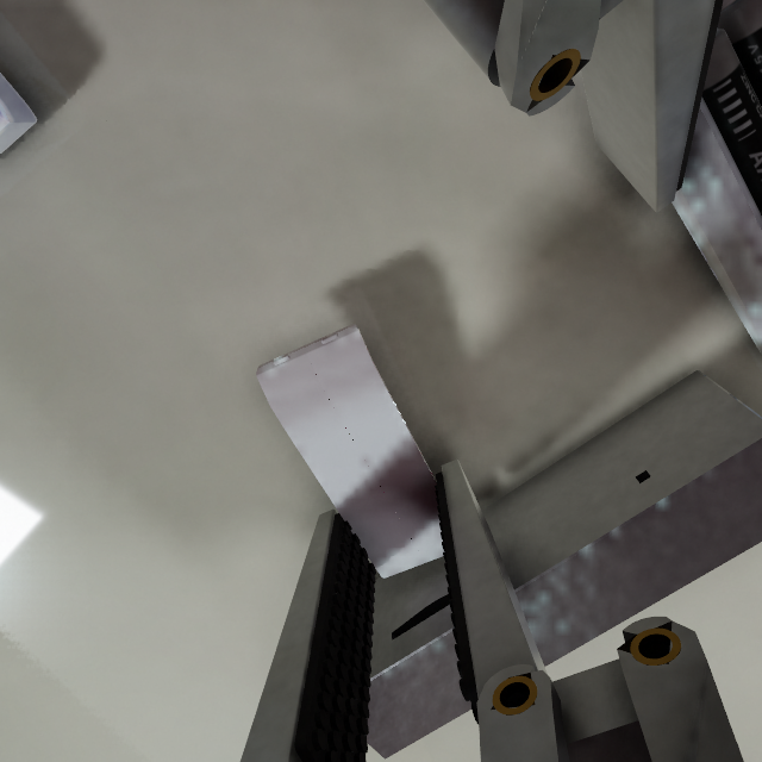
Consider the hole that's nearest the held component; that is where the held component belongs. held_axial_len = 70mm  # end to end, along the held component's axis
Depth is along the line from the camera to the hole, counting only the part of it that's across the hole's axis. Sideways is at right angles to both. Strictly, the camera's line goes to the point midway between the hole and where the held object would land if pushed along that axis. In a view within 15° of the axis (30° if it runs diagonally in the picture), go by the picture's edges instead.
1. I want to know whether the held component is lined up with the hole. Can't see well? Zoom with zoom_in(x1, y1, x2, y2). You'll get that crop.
zoom_in(120, 292, 590, 762)
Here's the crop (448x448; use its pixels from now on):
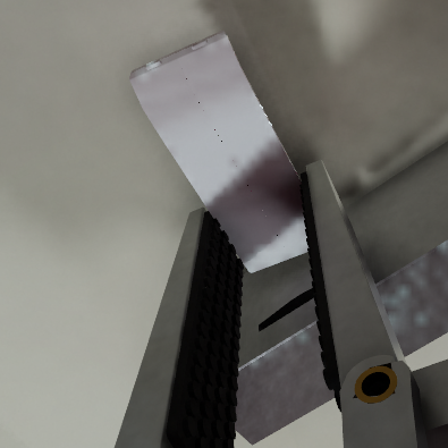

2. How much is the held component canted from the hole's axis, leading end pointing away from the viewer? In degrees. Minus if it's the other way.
+12

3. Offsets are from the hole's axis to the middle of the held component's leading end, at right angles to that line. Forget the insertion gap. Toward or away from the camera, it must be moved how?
Toward the camera

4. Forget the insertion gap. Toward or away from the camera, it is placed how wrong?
Too far away from the camera

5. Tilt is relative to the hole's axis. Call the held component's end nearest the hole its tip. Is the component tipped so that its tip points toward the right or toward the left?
Its tip points toward the left.

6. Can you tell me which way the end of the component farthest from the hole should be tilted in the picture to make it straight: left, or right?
Left

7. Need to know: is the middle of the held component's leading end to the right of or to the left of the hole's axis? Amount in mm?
right, 7 mm
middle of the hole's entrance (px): [297, 301]
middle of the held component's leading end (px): [290, 255]
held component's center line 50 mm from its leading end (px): [213, 120]
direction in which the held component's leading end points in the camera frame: [0.41, 0.79, 0.46]
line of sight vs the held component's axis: 48°
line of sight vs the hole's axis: 55°
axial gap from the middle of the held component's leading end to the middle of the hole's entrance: 4 mm
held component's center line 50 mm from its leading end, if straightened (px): [175, 130]
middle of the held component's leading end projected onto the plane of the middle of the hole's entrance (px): [299, 264]
